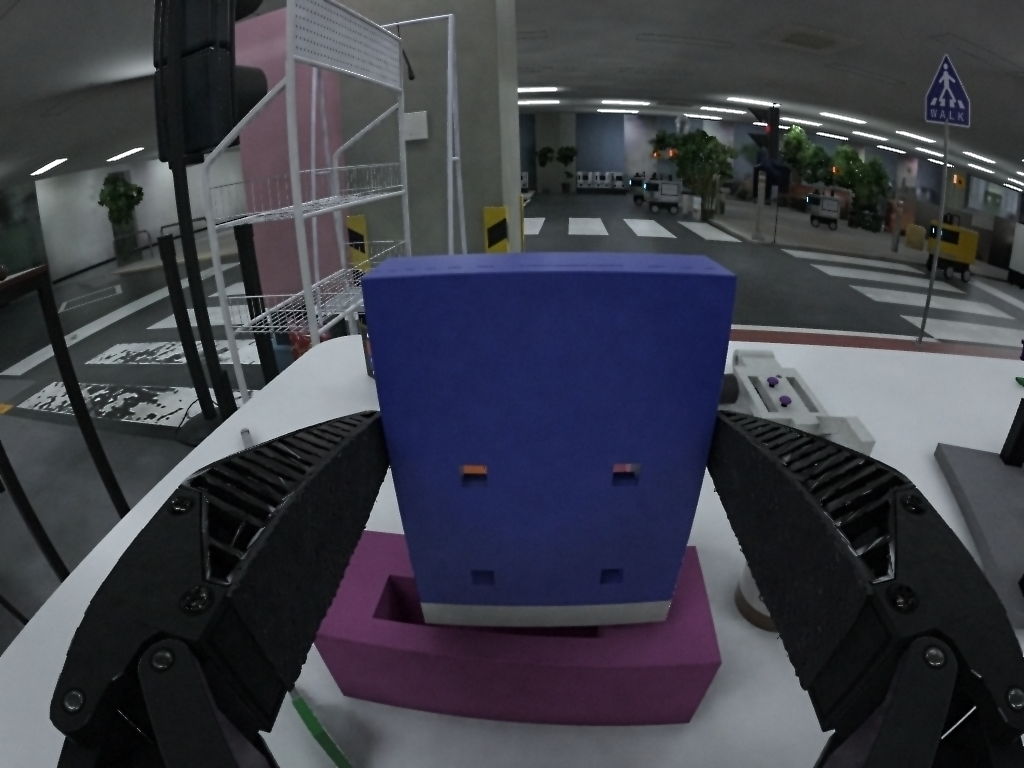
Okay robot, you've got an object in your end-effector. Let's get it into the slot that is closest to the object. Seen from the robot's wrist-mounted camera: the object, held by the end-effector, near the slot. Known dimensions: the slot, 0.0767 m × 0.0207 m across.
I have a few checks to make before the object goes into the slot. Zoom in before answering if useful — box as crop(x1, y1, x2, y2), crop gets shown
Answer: crop(260, 208, 820, 768)
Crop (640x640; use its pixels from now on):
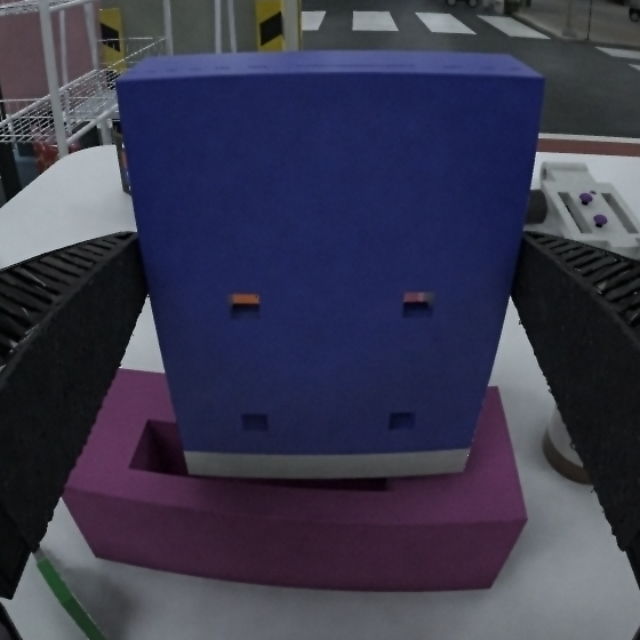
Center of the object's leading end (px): (326, 451)
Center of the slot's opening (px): (261, 457)
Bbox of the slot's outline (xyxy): [127, 419, 394, 491]
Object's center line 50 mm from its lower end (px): (329, 315)
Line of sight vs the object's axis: 38 degrees
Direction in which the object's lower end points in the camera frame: [0.03, 0.90, 0.44]
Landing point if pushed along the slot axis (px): (326, 459)
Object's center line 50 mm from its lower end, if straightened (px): (328, 314)
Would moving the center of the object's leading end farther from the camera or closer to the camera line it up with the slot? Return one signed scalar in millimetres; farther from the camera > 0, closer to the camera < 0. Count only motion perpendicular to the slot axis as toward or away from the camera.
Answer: 2.1
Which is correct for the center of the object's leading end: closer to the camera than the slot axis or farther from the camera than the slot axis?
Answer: Closer
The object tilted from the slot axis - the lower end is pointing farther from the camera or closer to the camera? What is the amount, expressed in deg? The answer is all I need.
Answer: 0 degrees
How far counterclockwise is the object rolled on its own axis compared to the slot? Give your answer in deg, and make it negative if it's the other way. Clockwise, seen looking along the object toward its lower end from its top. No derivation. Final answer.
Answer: 4
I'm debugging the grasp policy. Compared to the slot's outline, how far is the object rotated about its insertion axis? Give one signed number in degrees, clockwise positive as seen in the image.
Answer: -4°
